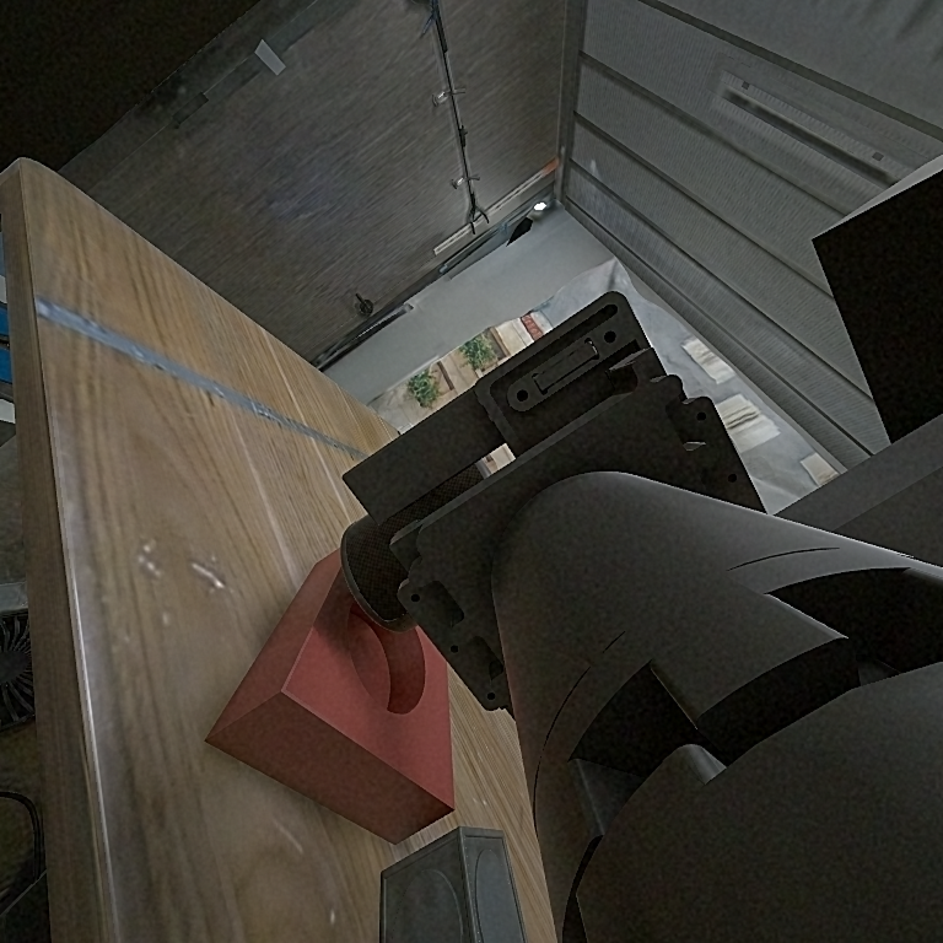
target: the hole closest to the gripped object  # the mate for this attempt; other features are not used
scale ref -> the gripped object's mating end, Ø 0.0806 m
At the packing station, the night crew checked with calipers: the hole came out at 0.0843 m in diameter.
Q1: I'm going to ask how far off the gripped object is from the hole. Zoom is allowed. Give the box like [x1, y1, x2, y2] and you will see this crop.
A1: [190, 400, 570, 780]
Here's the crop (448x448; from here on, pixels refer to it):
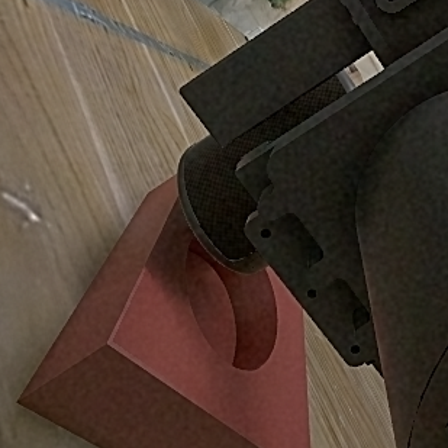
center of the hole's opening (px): (236, 287)
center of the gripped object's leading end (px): (224, 206)
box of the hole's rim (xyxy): [185, 222, 277, 370]
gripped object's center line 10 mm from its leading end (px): (238, 197)
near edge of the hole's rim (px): (196, 324)
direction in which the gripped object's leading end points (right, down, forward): [-0.83, 0.55, 0.06]
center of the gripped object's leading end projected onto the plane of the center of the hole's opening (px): (187, 231)
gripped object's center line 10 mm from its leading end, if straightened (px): (238, 197)
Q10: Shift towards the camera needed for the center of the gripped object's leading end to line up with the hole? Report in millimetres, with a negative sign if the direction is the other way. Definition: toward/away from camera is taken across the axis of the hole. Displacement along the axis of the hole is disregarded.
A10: -19.7
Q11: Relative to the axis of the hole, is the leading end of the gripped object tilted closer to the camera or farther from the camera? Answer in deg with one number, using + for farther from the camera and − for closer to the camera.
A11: -0.8
